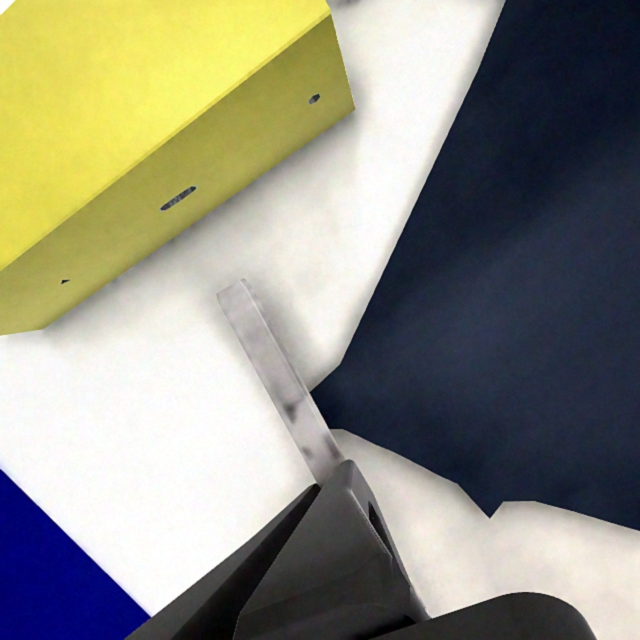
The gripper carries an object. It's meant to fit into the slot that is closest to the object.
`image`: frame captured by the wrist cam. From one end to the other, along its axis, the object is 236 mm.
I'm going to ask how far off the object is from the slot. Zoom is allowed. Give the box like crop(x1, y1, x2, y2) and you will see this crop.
crop(80, 150, 370, 440)
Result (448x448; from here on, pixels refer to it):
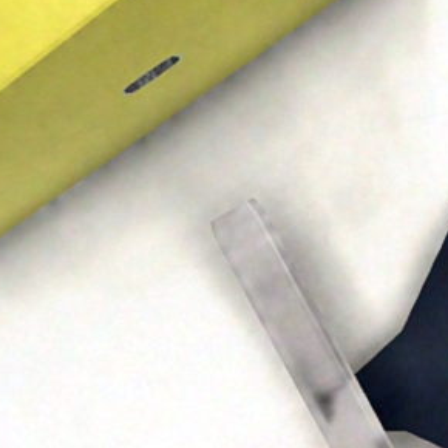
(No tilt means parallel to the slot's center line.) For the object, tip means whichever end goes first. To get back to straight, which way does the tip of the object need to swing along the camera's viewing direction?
Away from the camera
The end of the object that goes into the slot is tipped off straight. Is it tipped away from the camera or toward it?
toward
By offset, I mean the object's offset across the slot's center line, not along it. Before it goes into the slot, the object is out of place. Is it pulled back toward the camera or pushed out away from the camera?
Pulled back
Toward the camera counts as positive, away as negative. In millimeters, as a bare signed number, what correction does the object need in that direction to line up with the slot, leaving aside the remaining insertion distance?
-3
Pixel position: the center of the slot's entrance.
(151,75)
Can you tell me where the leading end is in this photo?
(231,210)
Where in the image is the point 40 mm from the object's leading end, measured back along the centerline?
(330,392)
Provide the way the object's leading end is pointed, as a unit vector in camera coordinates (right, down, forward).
[-0.47, -0.88, -0.04]
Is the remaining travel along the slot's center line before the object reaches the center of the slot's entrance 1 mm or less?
no
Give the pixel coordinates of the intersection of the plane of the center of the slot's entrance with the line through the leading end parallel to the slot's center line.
(149,68)
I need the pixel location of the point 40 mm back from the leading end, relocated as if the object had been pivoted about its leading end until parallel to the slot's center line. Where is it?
(336,391)
